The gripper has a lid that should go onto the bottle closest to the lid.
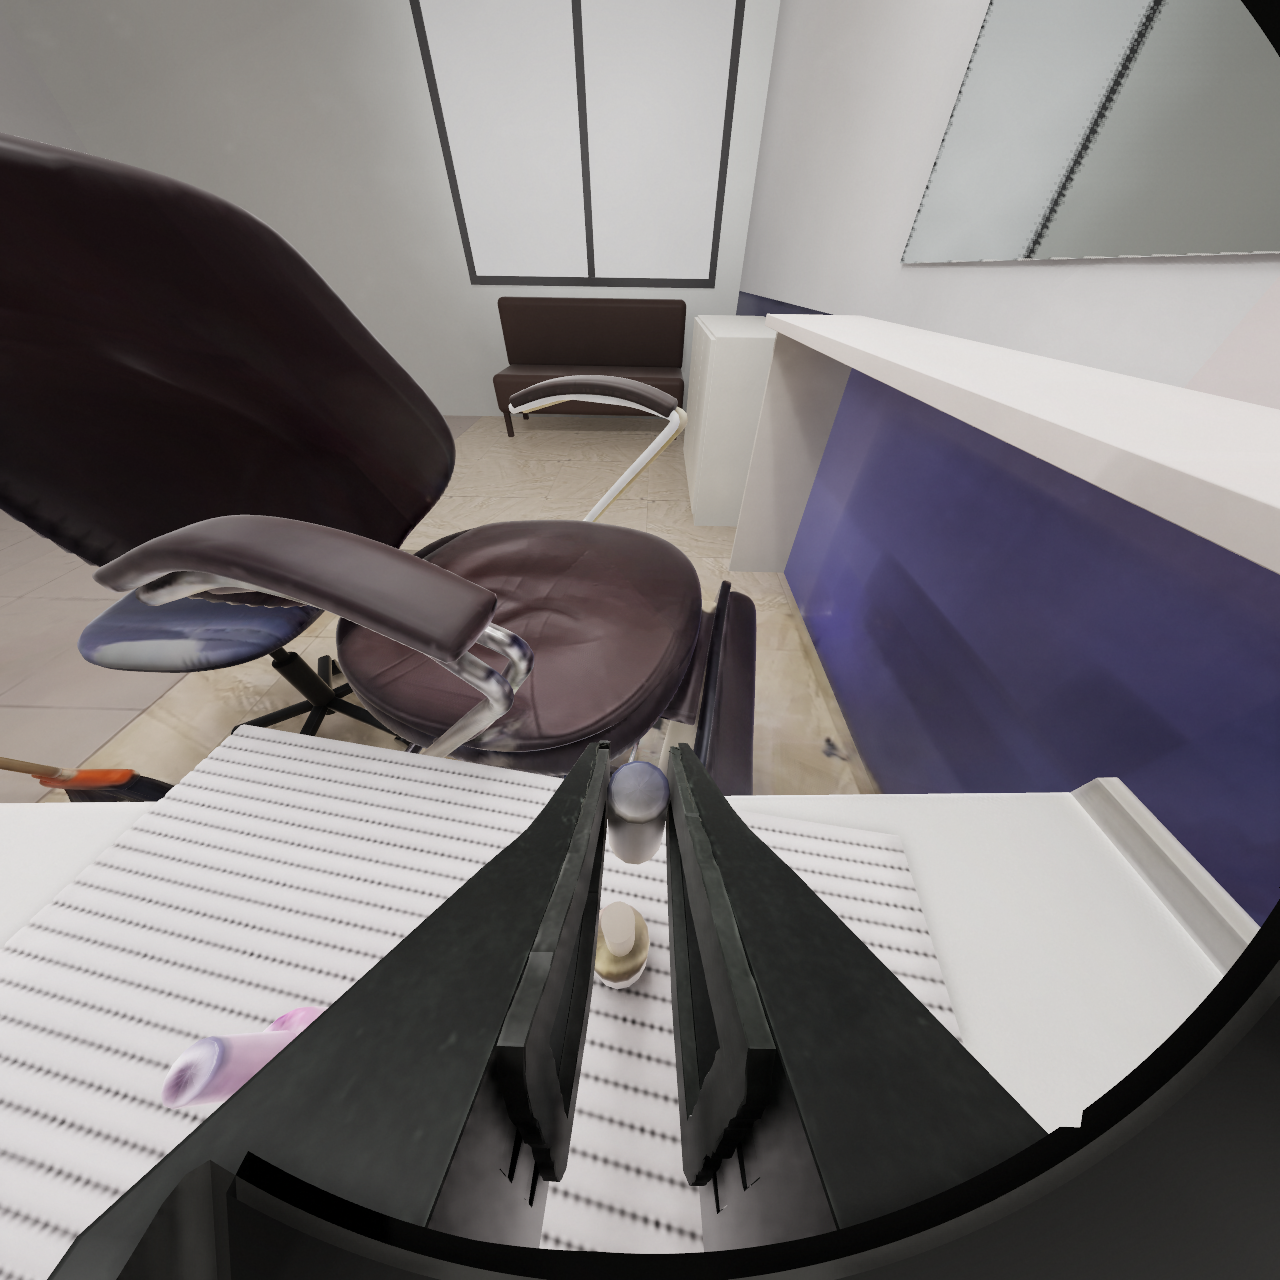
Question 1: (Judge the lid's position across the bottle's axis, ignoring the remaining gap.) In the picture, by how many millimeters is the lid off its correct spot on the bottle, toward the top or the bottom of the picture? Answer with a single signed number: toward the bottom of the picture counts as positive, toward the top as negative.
-13 mm

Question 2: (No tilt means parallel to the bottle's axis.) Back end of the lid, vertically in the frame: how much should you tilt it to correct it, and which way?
5°, up

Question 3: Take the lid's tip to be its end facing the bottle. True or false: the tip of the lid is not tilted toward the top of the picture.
False

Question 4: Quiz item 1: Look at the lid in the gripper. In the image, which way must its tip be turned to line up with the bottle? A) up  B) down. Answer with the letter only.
B

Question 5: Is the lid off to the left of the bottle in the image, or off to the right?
It's off to the right.
